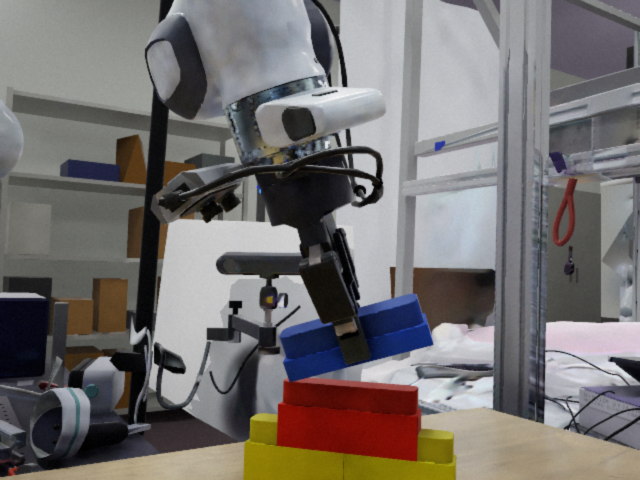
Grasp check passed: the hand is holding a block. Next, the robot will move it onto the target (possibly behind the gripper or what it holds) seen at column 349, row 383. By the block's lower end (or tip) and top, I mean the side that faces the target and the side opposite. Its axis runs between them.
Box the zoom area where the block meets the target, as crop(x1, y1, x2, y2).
crop(230, 190, 520, 480)
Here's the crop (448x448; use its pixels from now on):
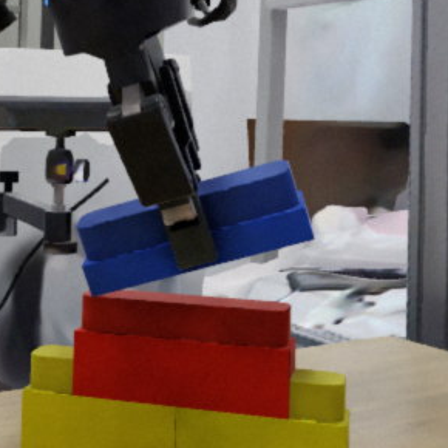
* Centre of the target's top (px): (185, 298)
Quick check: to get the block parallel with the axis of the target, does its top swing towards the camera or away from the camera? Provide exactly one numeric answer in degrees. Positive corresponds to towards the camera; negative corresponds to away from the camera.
-12.9
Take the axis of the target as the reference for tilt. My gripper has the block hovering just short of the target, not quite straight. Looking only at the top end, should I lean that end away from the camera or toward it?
Away from the camera.
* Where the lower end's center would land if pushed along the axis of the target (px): (201, 308)
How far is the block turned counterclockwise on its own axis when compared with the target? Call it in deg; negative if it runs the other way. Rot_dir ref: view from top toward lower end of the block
+7.8
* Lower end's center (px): (202, 258)
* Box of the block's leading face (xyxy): [91, 220, 314, 297]
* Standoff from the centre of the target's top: 27.7 mm
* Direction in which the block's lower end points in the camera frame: [0.30, 0.94, 0.14]
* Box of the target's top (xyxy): [84, 288, 290, 310]
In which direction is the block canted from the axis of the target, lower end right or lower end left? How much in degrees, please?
18.2° right
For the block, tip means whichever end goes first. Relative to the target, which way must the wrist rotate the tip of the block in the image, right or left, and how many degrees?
Left, 18.2 degrees
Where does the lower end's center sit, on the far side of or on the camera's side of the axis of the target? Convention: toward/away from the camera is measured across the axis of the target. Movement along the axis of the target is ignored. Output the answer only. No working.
Camera's side
